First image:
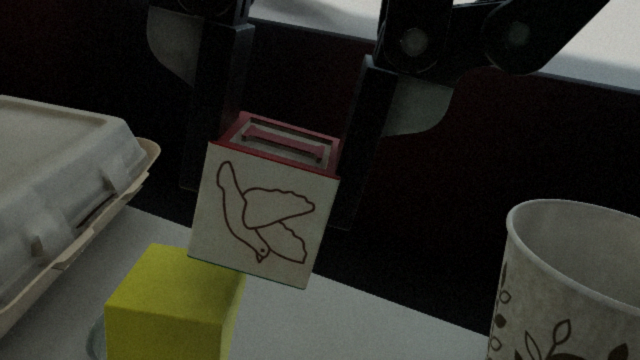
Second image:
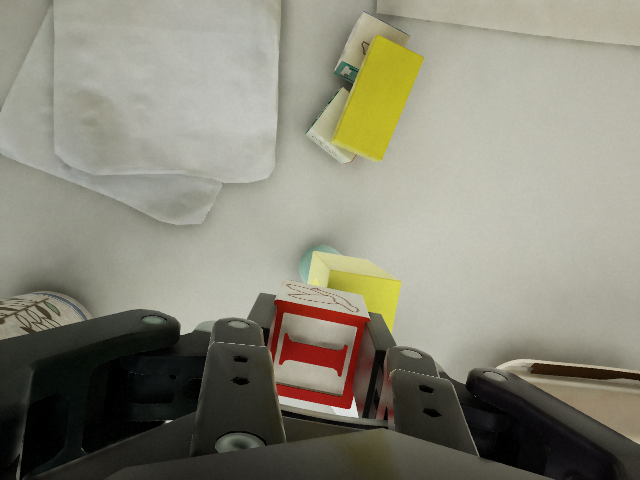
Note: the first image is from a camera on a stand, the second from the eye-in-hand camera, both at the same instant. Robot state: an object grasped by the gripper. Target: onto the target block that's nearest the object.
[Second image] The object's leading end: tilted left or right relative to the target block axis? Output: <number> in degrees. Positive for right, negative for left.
8
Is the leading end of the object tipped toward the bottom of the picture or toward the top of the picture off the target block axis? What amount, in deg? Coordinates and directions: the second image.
1° up
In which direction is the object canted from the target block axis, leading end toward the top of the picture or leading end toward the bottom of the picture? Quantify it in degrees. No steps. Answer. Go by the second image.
1° up
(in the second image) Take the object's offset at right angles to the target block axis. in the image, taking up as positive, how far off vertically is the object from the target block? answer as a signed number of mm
-1.7 mm
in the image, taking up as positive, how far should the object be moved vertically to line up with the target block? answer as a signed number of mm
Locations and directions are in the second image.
+1.7 mm
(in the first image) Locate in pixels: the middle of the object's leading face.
(258, 243)
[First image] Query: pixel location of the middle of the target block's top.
(182, 278)
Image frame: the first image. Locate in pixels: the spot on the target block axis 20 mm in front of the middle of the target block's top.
(183, 213)
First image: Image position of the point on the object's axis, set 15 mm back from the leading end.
(271, 194)
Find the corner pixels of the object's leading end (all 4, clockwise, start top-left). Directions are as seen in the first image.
(220, 205), (317, 233), (305, 291), (185, 256)
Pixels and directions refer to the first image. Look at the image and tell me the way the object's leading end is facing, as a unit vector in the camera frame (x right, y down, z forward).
[-0.26, 0.89, 0.37]
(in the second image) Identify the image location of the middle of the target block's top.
(360, 311)
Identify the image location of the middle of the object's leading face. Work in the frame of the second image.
(314, 325)
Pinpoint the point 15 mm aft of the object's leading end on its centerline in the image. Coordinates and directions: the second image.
(314, 339)
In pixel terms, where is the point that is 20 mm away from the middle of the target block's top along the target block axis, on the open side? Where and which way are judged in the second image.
(372, 326)
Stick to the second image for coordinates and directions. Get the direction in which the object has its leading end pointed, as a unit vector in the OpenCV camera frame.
[0.01, -0.13, 0.99]
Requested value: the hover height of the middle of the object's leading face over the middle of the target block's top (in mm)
11.3
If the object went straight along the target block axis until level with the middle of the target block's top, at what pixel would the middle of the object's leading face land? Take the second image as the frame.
(311, 317)
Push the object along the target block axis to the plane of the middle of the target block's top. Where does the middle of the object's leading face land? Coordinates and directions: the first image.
(255, 278)
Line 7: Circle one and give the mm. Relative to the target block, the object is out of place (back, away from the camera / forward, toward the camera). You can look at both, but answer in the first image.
Back, away from the camera, 0.7 mm
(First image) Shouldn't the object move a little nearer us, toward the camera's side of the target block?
Yes
